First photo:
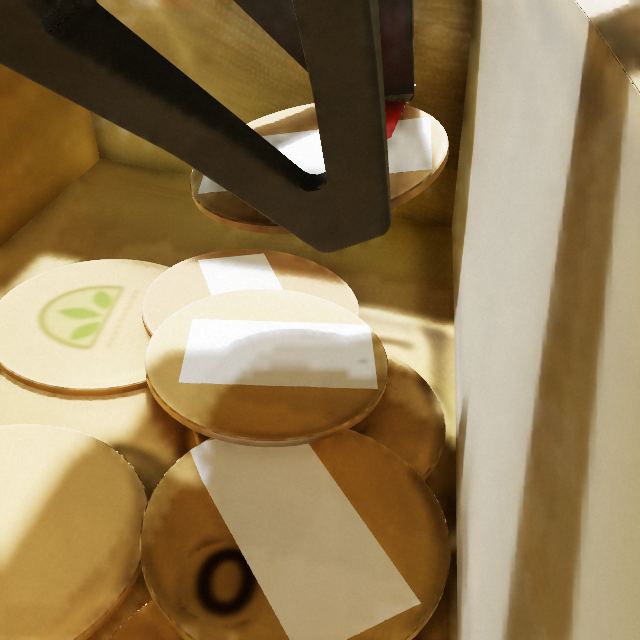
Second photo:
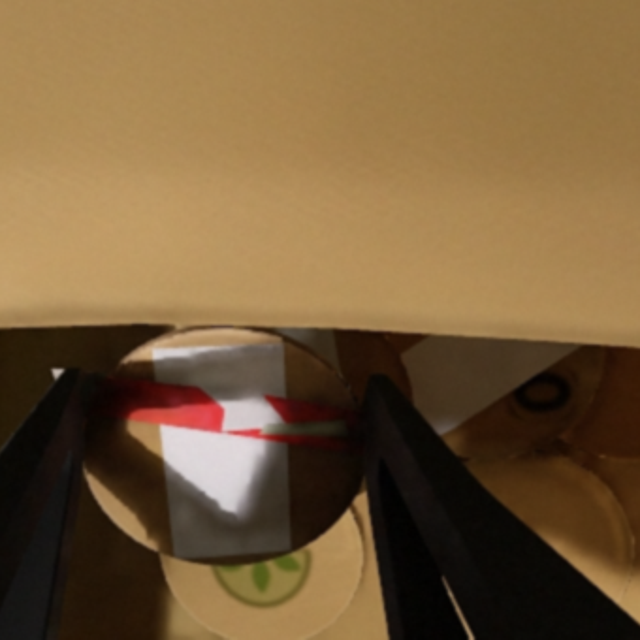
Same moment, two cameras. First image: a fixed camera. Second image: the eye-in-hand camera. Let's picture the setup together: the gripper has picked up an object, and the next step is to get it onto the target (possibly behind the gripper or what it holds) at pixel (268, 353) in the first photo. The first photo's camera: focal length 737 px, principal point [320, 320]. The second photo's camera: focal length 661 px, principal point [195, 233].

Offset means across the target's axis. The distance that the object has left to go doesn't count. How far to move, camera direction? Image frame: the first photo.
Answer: 15.4 mm toward the camera.

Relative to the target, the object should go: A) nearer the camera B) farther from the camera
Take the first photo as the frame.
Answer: A

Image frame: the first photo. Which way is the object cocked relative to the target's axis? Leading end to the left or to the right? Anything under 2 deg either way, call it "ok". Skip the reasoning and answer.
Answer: Right

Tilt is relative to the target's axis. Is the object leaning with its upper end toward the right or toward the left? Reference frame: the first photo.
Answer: Its upper end is leaning toward the left.

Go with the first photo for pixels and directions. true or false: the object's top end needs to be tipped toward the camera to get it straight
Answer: false

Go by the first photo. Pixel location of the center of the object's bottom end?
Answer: [317, 162]

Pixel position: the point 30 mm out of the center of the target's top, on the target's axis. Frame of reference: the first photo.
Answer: [273, 239]

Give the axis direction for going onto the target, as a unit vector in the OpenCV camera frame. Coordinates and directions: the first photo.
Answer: [-0.08, 0.81, 0.58]

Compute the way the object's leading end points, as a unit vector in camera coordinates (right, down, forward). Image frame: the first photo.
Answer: [0.17, 0.77, 0.62]

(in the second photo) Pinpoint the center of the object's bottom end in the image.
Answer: [223, 450]

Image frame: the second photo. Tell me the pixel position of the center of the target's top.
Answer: [301, 405]

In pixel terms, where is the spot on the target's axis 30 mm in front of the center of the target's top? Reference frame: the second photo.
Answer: [305, 458]

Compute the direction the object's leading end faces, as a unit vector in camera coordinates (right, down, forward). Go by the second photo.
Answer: [0.03, -0.34, 0.94]

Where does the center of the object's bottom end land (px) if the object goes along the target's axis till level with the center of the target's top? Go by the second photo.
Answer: [237, 380]

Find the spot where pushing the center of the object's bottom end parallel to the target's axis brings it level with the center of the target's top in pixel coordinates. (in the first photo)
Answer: [305, 317]

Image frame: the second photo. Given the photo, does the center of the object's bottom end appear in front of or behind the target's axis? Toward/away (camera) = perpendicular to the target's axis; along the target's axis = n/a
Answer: In front

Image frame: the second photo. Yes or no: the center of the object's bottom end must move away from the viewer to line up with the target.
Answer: Yes

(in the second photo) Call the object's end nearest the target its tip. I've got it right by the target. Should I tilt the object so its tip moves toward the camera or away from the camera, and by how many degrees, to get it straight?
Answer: Tip away from the camera, 13.1°

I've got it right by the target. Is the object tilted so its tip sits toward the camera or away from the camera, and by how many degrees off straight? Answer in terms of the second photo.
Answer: Tip toward the camera, 13.1°
